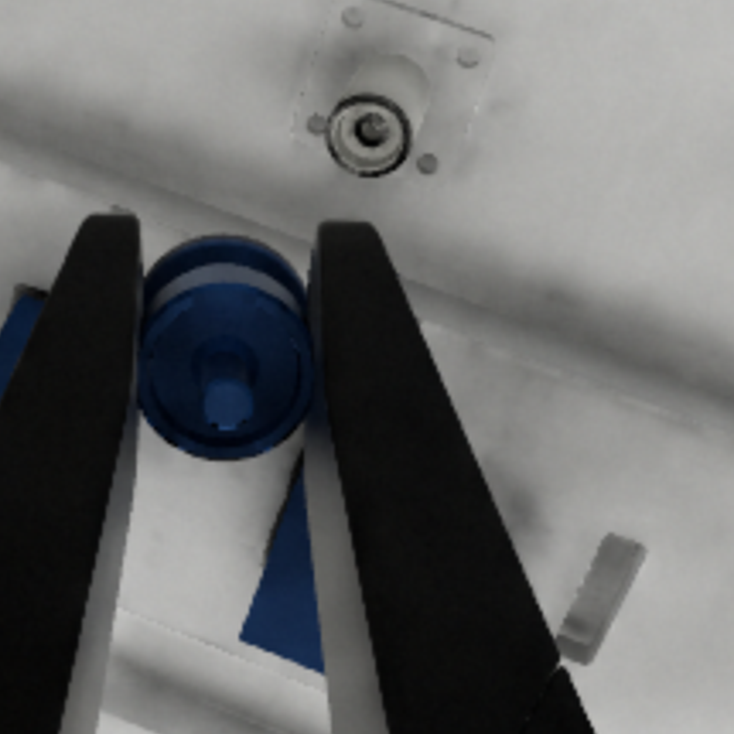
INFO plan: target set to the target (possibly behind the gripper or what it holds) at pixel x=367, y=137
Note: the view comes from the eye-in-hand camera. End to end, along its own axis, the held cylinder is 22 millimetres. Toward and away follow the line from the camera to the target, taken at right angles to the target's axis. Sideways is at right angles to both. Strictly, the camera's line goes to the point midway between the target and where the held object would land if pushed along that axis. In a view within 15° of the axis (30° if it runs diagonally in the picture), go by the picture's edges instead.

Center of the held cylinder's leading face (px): (222, 320)
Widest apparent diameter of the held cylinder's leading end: 181 px
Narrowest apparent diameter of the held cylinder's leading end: 174 px
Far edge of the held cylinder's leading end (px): (184, 399)
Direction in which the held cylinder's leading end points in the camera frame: [0.03, -0.21, 0.98]
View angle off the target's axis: 20°
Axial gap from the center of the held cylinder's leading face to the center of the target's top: 32.6 mm
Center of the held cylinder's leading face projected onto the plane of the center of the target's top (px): (300, 184)
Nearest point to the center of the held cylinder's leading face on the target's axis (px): (302, 267)
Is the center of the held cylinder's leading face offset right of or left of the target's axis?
Left
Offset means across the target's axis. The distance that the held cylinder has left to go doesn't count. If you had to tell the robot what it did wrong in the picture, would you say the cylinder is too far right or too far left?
I'd say it's too far left.
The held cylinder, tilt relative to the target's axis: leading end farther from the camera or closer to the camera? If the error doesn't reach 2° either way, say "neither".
Farther
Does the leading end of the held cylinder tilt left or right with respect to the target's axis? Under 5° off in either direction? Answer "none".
Left
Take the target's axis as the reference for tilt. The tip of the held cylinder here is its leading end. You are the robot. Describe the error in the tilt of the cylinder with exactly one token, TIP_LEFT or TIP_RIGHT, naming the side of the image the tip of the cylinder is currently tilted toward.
TIP_LEFT
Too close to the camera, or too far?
Too far.
